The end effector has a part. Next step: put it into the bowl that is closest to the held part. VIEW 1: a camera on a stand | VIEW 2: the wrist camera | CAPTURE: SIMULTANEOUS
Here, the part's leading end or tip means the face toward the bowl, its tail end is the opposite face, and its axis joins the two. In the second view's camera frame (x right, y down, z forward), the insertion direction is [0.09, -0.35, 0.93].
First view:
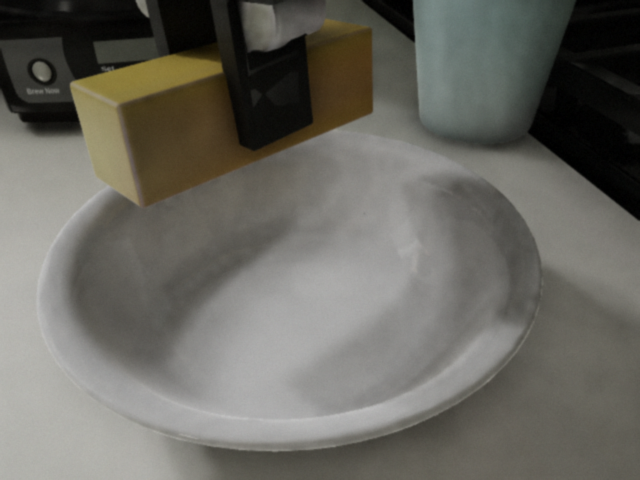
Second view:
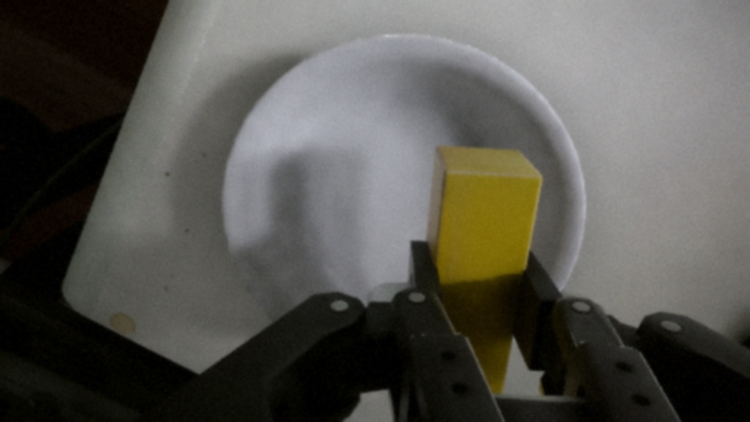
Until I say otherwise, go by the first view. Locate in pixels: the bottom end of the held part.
[245, 143]
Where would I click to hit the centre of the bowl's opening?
[289, 237]
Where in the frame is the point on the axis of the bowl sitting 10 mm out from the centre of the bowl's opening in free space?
[287, 208]
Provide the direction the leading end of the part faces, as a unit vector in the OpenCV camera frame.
[0.06, 0.84, 0.54]
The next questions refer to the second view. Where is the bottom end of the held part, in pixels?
[461, 262]
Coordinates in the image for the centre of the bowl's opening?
[398, 224]
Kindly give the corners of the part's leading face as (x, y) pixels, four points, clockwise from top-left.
[435, 144], [519, 149], [484, 361], [413, 357]
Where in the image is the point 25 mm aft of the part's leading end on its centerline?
[474, 301]
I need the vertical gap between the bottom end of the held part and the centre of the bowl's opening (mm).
19.9 mm
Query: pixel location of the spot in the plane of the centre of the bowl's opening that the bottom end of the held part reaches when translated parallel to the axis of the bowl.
[458, 239]
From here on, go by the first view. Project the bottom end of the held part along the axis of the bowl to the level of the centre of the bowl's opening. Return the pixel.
[251, 201]
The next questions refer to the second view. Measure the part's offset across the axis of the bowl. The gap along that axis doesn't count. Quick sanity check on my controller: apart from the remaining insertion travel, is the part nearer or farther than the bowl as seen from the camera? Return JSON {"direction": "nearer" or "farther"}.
{"direction": "farther"}
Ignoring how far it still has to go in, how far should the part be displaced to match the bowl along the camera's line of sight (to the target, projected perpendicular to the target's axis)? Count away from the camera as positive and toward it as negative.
-6.5 mm
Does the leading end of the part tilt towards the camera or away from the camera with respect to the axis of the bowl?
Towards
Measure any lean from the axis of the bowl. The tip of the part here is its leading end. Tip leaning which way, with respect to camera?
Toward the camera.
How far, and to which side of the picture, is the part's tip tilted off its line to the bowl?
5° to the left
